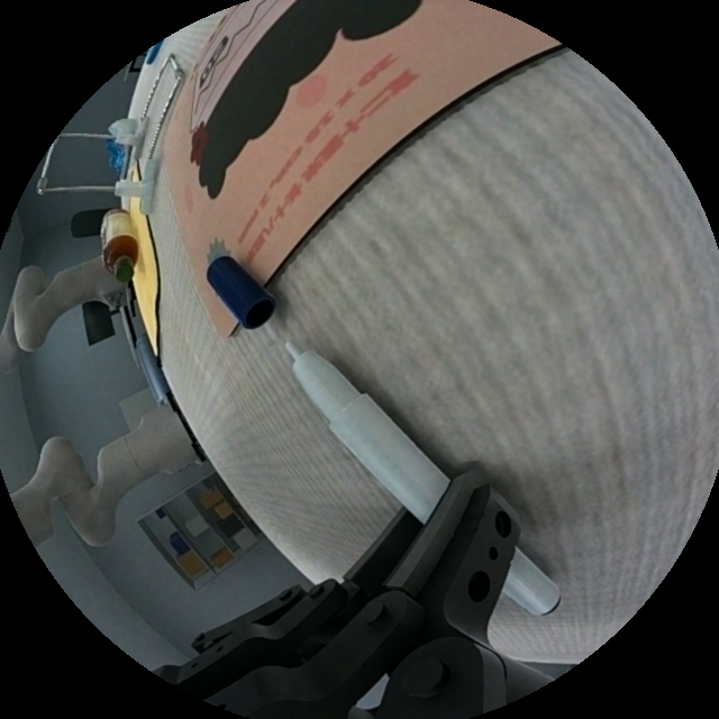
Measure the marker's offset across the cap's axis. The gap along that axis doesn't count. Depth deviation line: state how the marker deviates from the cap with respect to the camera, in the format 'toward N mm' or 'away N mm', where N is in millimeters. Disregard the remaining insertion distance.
toward 6 mm
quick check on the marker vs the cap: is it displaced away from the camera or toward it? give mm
toward the camera, 6 mm
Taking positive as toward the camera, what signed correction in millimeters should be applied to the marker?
-6 mm
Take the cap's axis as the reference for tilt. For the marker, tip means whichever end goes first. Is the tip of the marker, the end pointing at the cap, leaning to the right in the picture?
Yes
